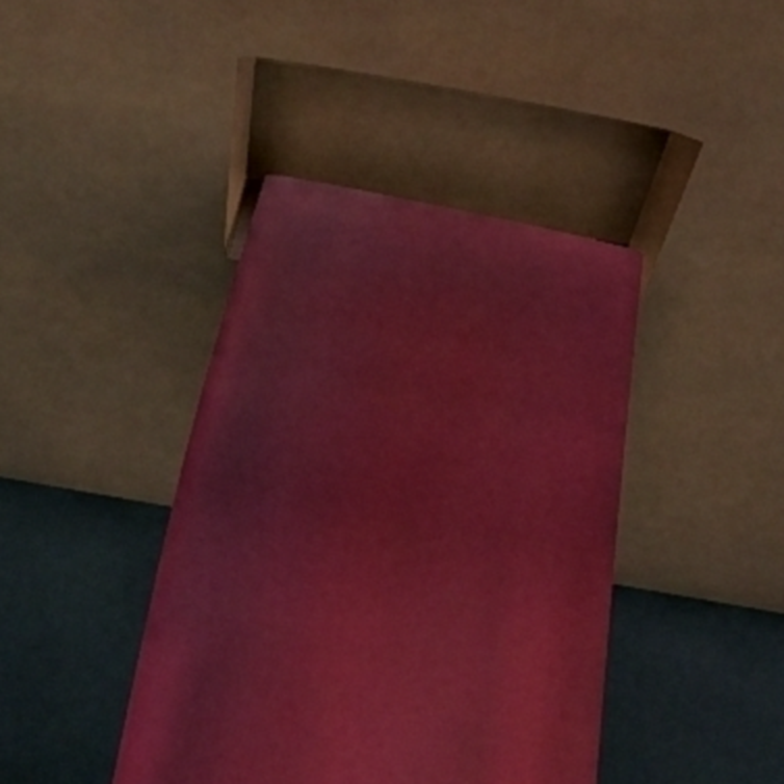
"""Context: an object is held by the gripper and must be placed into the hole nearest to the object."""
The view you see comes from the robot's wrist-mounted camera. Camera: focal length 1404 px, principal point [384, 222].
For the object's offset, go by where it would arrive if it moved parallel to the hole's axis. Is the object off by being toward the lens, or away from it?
Away from the lens, 8.7 mm.

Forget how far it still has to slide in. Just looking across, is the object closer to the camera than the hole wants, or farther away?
farther away

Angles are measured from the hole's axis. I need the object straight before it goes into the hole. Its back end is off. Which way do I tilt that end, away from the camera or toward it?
Away from the camera.

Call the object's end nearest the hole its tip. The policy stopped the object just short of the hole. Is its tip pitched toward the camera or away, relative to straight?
Its tip is pitched away from the camera.
